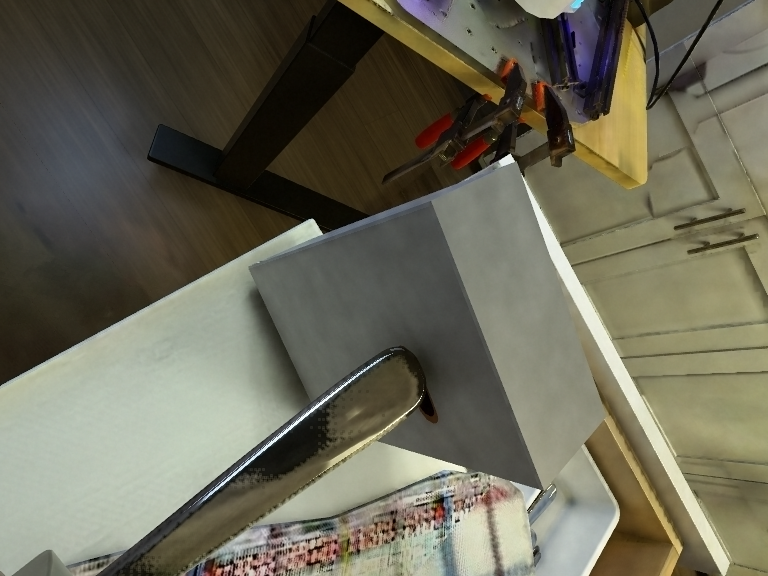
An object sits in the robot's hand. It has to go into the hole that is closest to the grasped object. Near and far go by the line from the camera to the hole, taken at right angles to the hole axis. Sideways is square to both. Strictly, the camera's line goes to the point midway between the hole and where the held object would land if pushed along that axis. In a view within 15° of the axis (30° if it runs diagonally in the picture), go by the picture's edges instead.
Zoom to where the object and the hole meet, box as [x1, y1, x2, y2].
[170, 250, 480, 560]
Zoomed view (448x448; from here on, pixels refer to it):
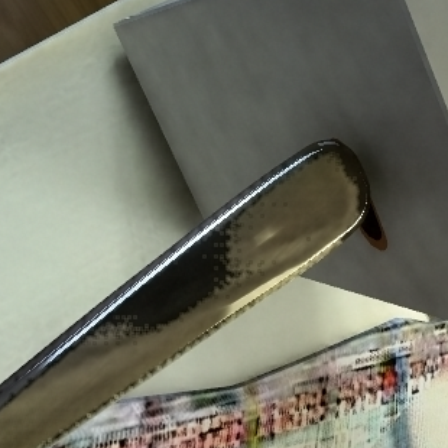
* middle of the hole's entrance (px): (356, 195)
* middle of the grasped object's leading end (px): (361, 167)
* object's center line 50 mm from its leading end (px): (132, 336)
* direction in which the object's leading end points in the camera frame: [0.75, -0.45, 0.49]
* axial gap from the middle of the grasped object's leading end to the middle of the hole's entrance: 1.1 mm
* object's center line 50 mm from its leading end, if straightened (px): (135, 332)
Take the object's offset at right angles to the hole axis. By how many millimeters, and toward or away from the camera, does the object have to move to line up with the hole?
9.2 mm away from the camera.
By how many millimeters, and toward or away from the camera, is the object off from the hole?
9.2 mm toward the camera.
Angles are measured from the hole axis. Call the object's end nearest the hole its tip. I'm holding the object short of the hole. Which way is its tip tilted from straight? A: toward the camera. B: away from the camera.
A
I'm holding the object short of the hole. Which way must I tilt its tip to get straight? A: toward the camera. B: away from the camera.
B
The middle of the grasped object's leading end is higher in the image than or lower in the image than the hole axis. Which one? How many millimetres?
higher, 3.7 mm
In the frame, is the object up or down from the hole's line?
It's up from the line in the frame.
